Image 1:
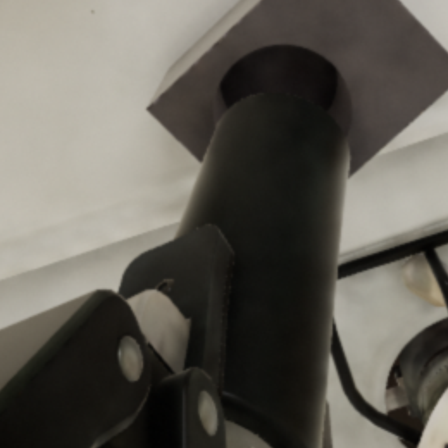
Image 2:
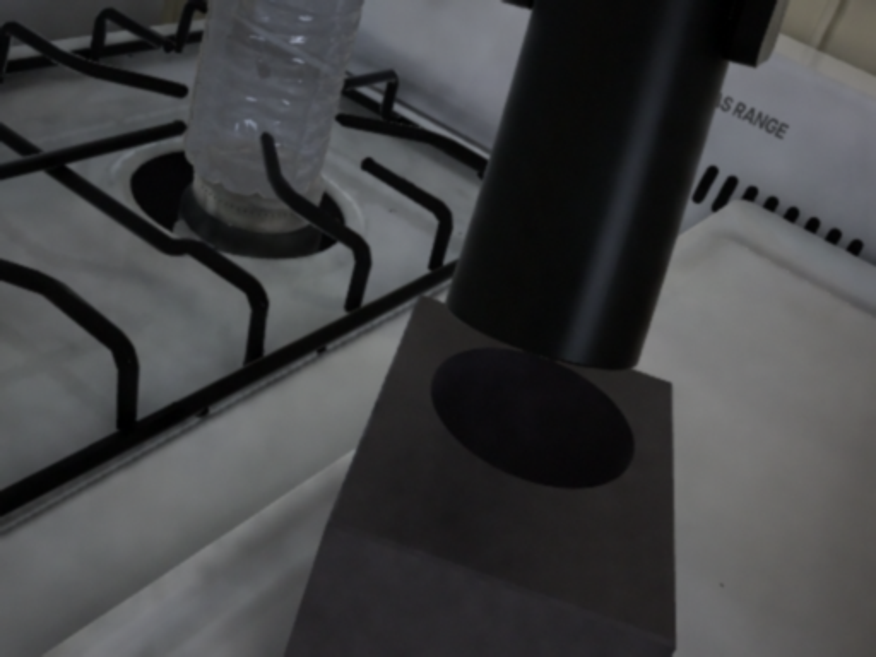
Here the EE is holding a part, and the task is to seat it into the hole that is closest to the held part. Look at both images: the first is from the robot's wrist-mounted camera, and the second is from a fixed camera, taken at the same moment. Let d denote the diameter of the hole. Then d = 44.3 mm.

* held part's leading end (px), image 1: (280, 151)
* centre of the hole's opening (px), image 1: (282, 112)
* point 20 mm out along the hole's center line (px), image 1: (285, 133)
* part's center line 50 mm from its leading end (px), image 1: (248, 280)
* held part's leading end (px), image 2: (540, 333)
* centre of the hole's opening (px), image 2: (533, 413)
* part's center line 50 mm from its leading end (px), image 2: (615, 92)
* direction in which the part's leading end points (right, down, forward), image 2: [-0.27, 0.93, 0.24]
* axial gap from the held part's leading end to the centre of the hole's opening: 15.0 mm
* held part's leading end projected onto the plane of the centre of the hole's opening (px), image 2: (516, 390)
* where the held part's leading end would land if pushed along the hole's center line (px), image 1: (278, 134)

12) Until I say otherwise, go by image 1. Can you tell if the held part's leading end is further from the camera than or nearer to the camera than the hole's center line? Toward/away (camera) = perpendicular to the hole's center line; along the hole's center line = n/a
further

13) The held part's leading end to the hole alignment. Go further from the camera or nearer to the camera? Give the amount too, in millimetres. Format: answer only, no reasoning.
nearer, 7.0 mm

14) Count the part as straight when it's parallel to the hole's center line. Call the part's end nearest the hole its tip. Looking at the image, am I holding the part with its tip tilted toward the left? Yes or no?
No

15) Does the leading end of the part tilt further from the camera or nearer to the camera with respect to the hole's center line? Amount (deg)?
nearer, 13.7 degrees

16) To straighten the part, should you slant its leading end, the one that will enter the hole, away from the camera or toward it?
away

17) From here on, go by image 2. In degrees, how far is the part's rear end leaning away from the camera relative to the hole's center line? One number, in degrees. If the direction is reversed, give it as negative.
17.4

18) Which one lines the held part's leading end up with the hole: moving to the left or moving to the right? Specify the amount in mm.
right, 5.0 mm

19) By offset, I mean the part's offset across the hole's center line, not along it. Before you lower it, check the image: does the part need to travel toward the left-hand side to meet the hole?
No
